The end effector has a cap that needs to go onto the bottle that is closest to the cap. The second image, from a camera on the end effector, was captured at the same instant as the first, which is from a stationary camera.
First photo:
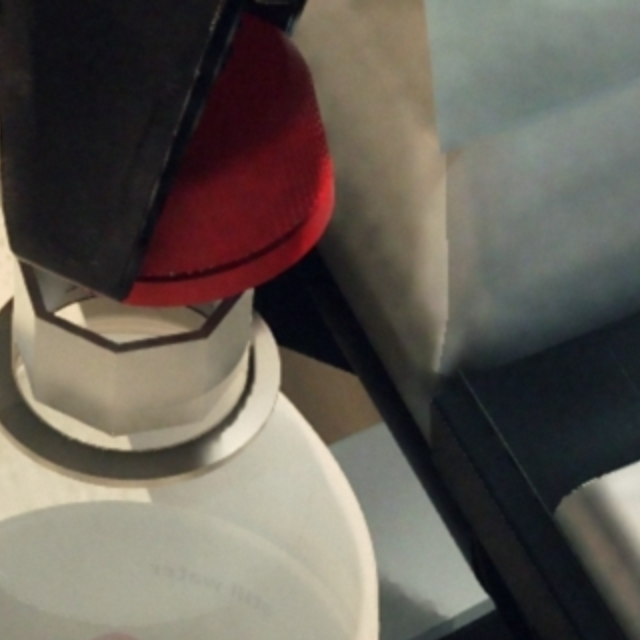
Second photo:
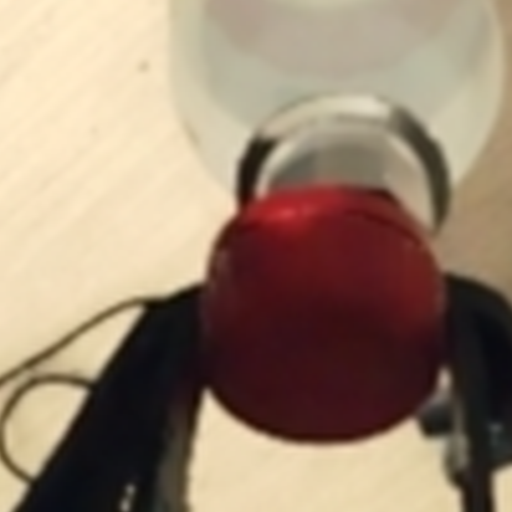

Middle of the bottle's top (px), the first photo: (133, 264)
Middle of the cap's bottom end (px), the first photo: (189, 211)
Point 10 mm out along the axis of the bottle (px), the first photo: (135, 197)
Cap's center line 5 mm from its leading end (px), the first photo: (181, 173)
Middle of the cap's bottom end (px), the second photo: (322, 267)
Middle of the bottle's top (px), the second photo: (346, 260)
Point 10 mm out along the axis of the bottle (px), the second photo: (348, 310)
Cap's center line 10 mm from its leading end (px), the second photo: (322, 333)
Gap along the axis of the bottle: 7.3 mm
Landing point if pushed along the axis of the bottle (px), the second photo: (321, 232)
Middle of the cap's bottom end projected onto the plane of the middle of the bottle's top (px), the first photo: (186, 259)

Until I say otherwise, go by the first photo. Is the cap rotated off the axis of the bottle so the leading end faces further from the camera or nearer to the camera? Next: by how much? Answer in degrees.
6° nearer

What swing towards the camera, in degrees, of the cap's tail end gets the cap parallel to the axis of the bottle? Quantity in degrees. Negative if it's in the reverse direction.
6

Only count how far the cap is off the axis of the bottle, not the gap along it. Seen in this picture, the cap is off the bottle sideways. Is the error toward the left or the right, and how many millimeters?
Toward the right, 5.7 mm

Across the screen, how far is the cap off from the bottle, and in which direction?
5.7 mm to the right
